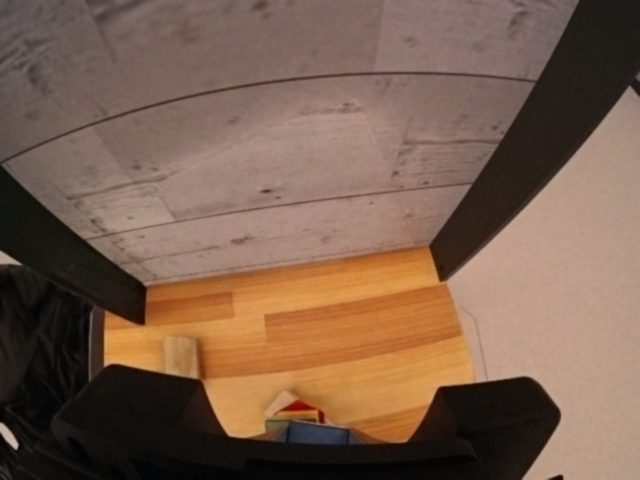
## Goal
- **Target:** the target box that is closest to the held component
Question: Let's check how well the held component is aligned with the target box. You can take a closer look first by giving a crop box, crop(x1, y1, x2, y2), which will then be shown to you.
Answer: crop(240, 310, 410, 480)
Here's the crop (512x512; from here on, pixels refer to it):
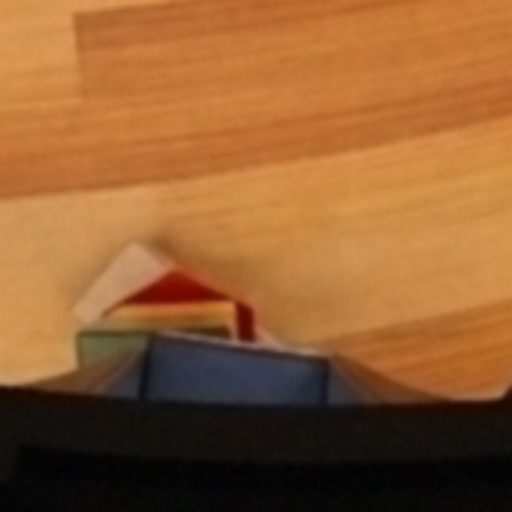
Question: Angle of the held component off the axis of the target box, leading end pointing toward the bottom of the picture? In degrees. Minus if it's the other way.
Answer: 6.0
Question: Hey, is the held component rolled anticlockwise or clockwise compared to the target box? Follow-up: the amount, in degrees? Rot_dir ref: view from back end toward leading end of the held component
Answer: clockwise, 12.0°
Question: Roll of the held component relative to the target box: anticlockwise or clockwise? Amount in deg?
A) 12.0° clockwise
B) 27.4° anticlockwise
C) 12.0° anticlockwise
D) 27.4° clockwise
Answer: A
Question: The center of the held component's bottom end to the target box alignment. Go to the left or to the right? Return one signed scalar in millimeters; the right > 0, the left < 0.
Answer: -13.0
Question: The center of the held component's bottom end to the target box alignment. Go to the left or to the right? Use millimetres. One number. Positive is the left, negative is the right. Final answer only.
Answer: 13.0
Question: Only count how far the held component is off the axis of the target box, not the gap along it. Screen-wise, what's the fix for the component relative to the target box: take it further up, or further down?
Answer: Take it further up on the screen.
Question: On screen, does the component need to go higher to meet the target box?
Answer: Yes
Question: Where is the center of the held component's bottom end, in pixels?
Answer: [226, 421]
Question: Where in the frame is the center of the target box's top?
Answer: [156, 402]
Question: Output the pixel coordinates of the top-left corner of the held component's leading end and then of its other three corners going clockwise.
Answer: [160, 329], [318, 351], [294, 509], [133, 486]
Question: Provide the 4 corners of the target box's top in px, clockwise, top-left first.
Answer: [74, 331], [230, 327], [239, 468], [83, 472]
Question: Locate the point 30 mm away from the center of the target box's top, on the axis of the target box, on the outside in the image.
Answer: [142, 436]
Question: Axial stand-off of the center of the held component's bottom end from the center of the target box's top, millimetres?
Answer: Can't tell exactly from nearly end-on: about 0 to 11 mm. A side view would help.
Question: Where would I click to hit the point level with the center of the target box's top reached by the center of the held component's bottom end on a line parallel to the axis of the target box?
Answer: [227, 413]
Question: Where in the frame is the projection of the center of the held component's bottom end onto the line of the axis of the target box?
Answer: [153, 409]
